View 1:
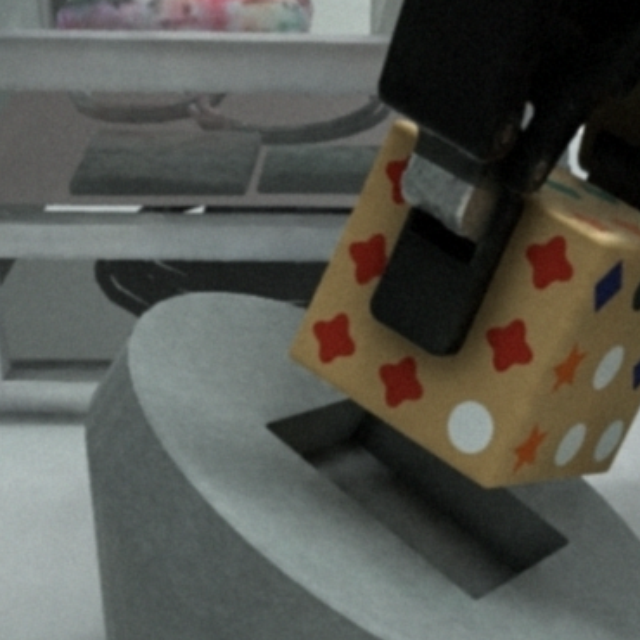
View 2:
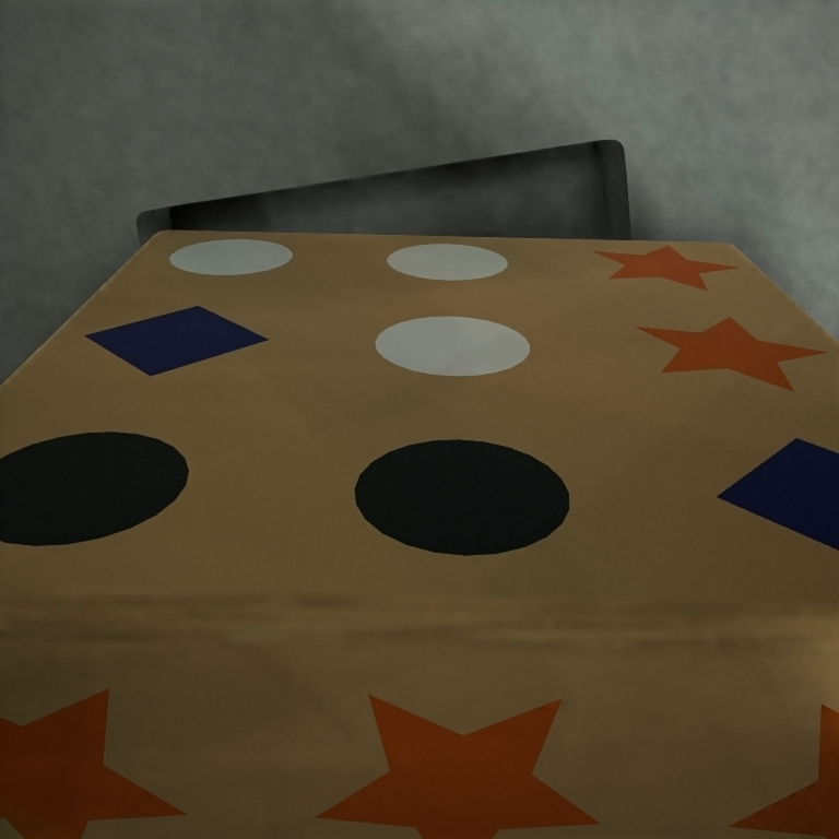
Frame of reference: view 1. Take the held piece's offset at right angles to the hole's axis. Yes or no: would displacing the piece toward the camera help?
No

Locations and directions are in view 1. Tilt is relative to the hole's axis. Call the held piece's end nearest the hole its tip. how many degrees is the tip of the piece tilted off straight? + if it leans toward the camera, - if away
+4°

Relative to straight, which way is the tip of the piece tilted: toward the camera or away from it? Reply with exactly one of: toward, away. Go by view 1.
toward

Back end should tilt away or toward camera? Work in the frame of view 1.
toward

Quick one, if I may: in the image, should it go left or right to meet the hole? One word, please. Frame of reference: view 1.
right

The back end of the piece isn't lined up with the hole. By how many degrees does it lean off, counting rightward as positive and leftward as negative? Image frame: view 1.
-8°

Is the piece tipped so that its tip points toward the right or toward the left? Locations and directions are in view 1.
Its tip points toward the right.

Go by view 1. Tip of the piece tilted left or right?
Right
